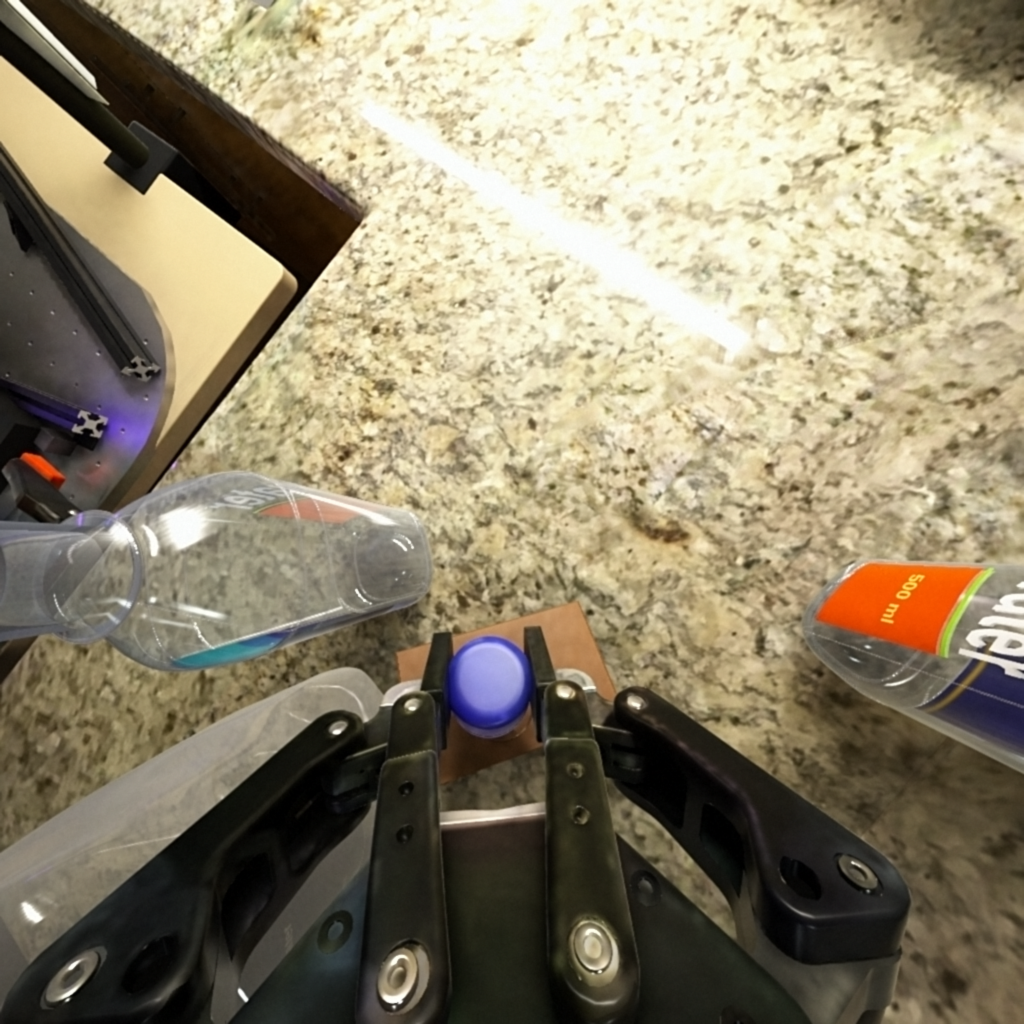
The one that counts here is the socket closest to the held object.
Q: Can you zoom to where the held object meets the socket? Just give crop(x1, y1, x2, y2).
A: crop(400, 630, 600, 830)
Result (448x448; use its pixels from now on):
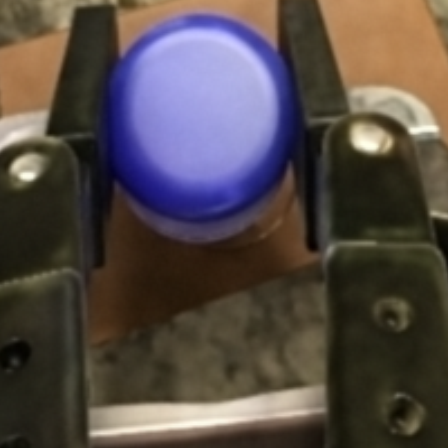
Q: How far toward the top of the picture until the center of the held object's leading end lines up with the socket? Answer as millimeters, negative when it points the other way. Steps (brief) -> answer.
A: Leading end at (201, 137), socket at (225, 155)
Gap along the axis ≈ 31.7 mm
Pushed straight in, it lands at (194, 159)
Its miss has a component of 3.9 px toward the bottom of the picture
Scale that way ≈ 5.41 px/mm
Offset = 3.9 / 5.41 = 0.7 mm
Final answer: 0.7
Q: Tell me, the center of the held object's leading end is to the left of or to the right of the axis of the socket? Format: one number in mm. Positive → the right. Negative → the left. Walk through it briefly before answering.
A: Leading end at (201, 137), socket at (225, 155)
Gap along the axis ≈ 31.7 mm
Pushed straight in, it lands at (194, 159)
Its miss has a component of 31.7 px to the left
Scale that way ≈ 4.85 px/mm
Offset = 31.7 / 4.85 = 6.5 mm
Final answer: -6.5
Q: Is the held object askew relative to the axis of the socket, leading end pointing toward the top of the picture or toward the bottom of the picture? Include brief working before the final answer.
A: Leading end at (201, 137)
20 mm back along its center line: (200, 109)
If it were straight, that would be at (208, 119)
The difference has a component of 9.7 px toward the top of the picture
At about 7.05 px/mm, that's 9.7 / 7.05 = 1.4 mm
Its back end leans asin(1.4 / 20) = 4° that way, so its leading end points toward the bottom of the picture
Final answer: Down
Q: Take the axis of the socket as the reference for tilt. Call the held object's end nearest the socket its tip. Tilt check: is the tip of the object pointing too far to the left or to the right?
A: right
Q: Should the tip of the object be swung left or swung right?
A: It should be swung left.
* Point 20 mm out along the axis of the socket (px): (233, 142)
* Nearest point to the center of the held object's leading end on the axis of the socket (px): (239, 133)
